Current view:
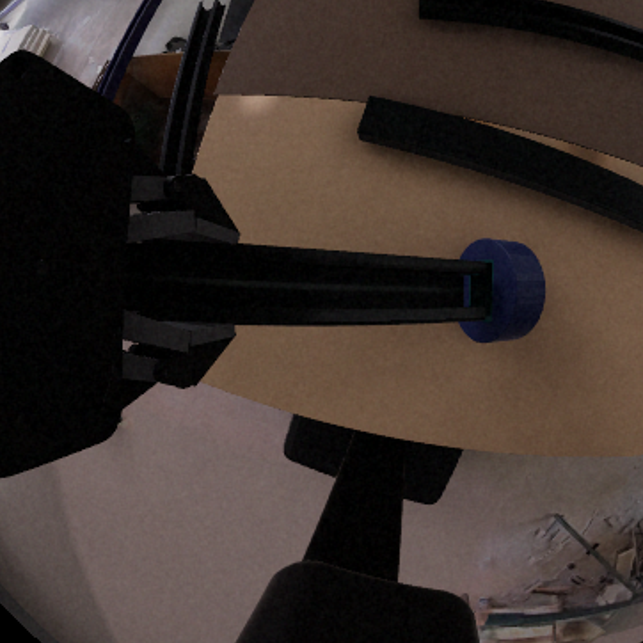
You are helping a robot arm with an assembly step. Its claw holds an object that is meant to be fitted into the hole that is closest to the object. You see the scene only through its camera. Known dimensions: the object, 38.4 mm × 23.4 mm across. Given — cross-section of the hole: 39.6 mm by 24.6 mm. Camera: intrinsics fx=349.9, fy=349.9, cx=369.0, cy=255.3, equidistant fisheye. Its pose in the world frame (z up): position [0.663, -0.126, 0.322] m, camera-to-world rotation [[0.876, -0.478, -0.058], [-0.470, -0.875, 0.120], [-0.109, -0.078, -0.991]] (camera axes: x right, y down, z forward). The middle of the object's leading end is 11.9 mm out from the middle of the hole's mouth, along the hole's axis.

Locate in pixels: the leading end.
(474, 291)
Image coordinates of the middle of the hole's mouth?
(480, 290)
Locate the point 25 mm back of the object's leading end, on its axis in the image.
(444, 291)
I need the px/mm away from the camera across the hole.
0.9
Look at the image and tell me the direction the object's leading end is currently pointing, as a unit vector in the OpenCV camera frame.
[0.91, 0.06, 0.42]
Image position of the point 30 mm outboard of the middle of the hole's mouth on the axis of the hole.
(445, 290)
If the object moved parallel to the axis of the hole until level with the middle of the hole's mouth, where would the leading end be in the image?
(487, 291)
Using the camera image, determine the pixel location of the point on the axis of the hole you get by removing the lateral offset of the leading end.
(467, 290)
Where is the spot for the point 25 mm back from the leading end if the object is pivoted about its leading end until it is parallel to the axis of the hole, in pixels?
(443, 291)
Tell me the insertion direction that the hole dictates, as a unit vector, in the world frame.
[0.77, -0.45, -0.45]
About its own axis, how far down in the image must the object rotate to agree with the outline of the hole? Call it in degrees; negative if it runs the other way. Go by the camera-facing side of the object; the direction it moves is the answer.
2
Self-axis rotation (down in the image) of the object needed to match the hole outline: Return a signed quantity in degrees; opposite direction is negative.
2
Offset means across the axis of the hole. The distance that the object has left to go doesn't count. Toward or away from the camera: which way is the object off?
Toward the camera
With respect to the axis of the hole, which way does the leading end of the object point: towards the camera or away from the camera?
Away
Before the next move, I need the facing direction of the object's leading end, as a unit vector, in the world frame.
[0.74, -0.43, -0.52]
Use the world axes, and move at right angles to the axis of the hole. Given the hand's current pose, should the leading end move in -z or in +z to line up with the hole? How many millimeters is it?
Unclear from this view: probably between 10.0 mm -z and 0.0 mm. I'd look again from closer, or from another side.
